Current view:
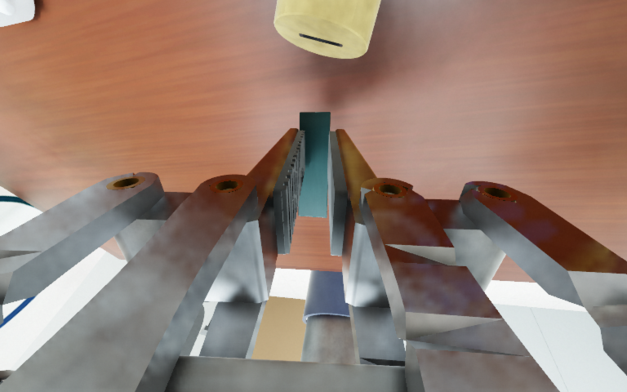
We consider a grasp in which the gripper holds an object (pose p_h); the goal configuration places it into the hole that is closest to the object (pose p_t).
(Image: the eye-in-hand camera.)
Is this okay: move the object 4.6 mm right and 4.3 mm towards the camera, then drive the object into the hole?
No. That move goes the wrong way. Tilt the object's tail end 11.9° left and 7.9° away from the camera, pivoting on its leading end. Turn it 7.1° clockwise, as seen from its tail end. Move the object 4.6 mm left and 4.3 mm towards the camera. Then guide it straight in.
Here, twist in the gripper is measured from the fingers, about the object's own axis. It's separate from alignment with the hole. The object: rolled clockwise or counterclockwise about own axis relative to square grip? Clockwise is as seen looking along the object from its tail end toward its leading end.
Counterclockwise
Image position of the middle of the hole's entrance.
(320, 40)
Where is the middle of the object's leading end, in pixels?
(315, 112)
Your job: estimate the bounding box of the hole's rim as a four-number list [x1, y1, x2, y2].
[301, 33, 339, 46]
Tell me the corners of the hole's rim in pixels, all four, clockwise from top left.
(301, 33), (339, 43), (339, 46), (302, 36)
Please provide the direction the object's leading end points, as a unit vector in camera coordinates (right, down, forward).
[0.02, -0.99, -0.17]
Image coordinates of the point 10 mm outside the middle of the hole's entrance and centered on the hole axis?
(315, 65)
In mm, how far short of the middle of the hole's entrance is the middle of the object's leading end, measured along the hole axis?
29.1 mm
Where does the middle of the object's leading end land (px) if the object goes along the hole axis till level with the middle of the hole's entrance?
(330, 46)
